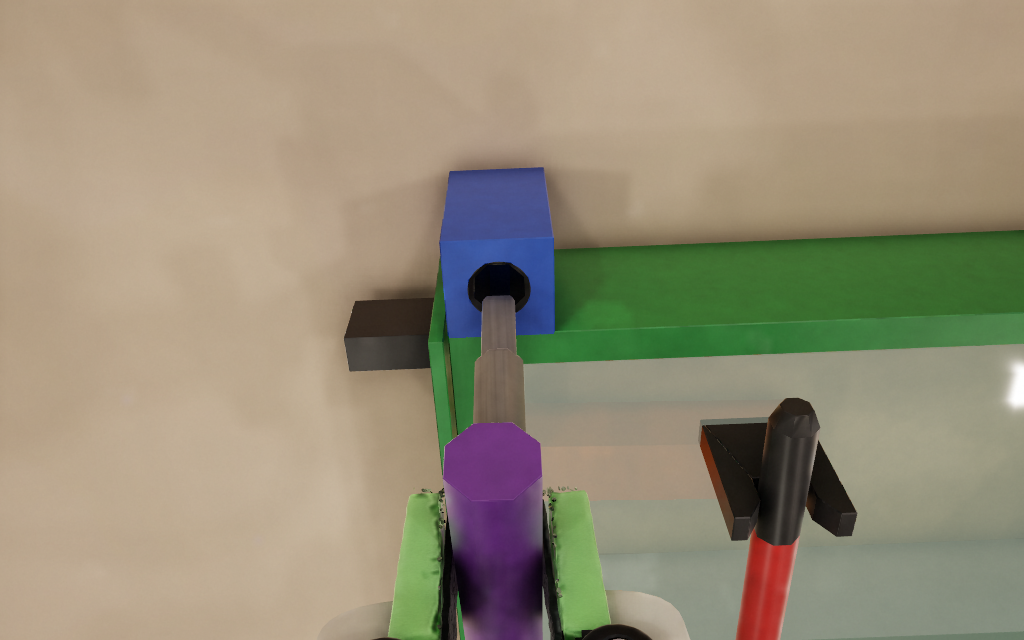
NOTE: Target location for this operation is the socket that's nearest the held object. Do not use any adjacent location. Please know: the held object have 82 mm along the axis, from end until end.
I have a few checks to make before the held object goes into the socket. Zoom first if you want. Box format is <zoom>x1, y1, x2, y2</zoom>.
<zoom>430, 240, 590, 400</zoom>
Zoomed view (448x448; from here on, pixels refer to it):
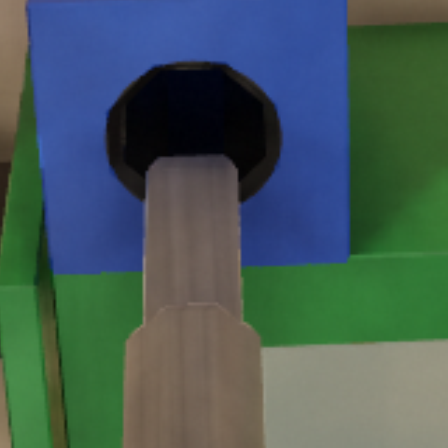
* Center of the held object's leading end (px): [193, 180]
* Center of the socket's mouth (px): [193, 139]
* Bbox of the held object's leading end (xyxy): [151, 149, 233, 210]
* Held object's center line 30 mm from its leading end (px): [194, 432]
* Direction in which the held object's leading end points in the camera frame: [-0.02, -0.68, 0.74]
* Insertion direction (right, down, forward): [-0.02, -0.51, 0.86]
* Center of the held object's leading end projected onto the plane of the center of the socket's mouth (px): [193, 155]
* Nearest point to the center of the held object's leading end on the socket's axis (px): [193, 164]

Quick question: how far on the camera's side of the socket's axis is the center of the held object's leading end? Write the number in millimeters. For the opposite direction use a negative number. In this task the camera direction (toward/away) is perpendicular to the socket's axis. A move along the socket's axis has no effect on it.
-2

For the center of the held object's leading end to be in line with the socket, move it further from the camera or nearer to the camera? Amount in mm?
Nearer, 2 mm

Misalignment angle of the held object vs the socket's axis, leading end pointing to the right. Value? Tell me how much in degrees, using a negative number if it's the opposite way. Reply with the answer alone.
0

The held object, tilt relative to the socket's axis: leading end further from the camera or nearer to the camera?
Nearer

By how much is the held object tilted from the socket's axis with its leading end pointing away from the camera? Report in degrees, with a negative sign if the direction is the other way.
-12
